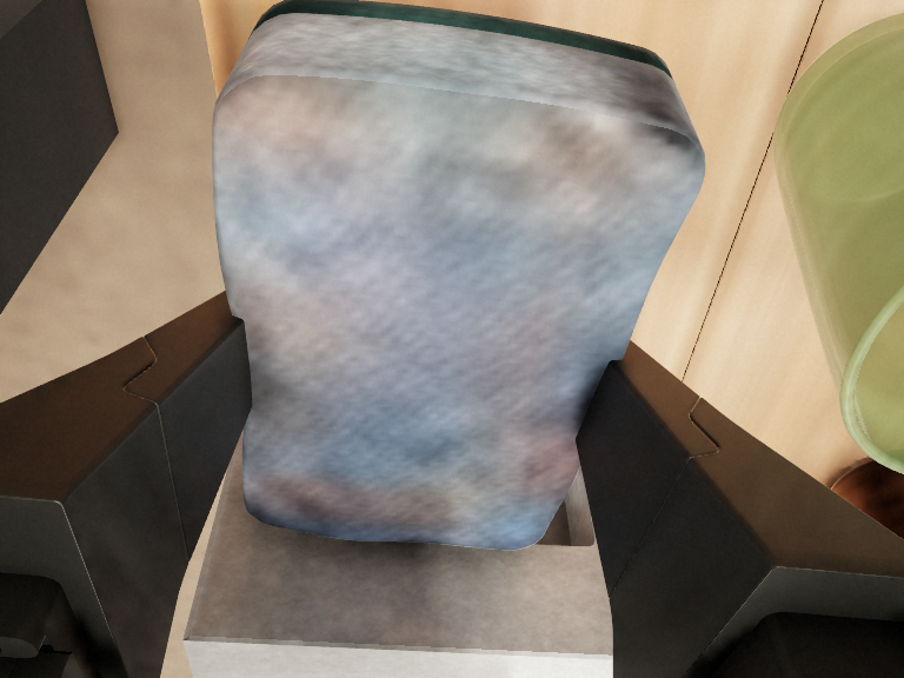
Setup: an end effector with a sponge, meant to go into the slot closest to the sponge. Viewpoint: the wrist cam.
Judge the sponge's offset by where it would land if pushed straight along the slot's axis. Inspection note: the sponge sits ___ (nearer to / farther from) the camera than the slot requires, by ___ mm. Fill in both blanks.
Nearer to, 10.1 mm

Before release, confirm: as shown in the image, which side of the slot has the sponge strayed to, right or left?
Left
